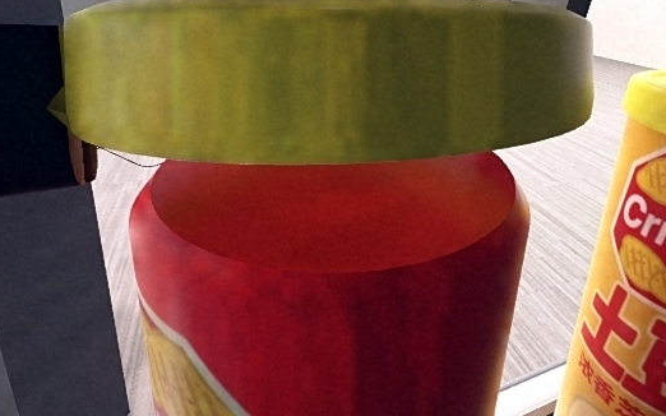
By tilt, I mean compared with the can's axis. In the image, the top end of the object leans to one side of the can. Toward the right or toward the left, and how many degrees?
Toward the left, 3.4°
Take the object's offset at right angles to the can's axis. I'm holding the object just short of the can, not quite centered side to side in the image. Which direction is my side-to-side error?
Rightward.
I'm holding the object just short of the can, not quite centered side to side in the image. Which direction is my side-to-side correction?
Leftward.
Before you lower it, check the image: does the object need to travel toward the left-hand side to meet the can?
Yes
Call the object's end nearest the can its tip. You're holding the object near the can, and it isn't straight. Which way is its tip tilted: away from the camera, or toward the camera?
toward
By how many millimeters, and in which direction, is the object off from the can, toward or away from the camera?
4.3 mm toward the camera
